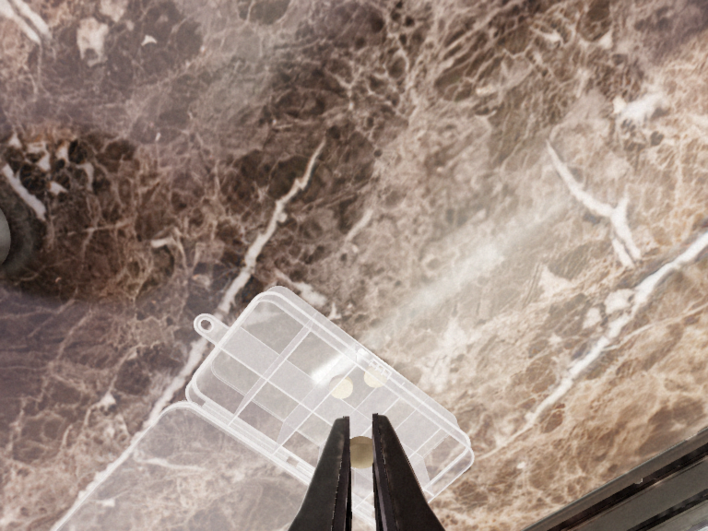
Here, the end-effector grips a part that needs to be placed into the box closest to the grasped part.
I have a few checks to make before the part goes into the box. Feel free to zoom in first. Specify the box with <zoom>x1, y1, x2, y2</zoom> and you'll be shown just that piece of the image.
<zoom>290, 351, 470, 531</zoom>
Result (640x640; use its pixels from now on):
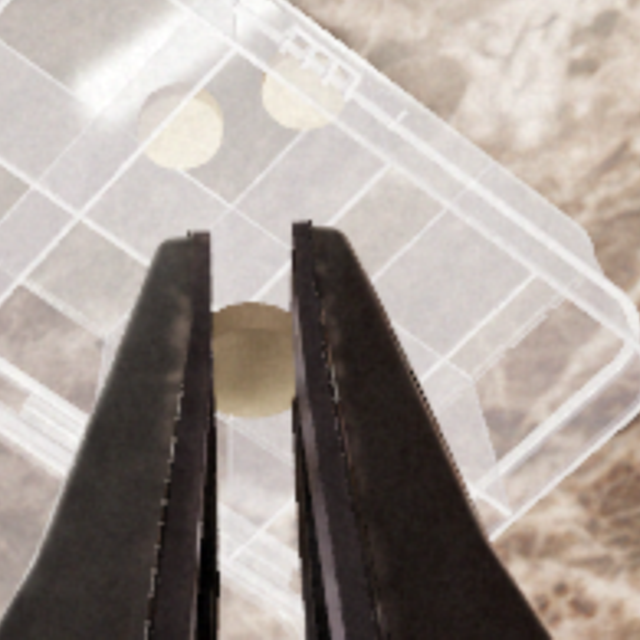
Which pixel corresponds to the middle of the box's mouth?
(234, 189)
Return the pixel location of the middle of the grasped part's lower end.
(250, 332)
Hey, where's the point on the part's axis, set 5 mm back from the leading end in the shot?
(252, 381)
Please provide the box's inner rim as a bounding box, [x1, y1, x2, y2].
[83, 50, 387, 318]
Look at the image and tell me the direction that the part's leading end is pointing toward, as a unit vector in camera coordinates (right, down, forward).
[0.00, -0.29, 0.96]
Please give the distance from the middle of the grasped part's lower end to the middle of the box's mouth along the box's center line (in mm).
19.7 mm
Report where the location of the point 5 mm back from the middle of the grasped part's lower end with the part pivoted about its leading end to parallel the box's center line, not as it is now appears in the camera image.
(252, 378)
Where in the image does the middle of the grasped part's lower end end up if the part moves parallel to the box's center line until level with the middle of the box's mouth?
(246, 189)
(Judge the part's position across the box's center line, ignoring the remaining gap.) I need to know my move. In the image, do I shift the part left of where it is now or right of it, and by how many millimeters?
Left of it, 1.5 mm
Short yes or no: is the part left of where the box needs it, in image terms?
No
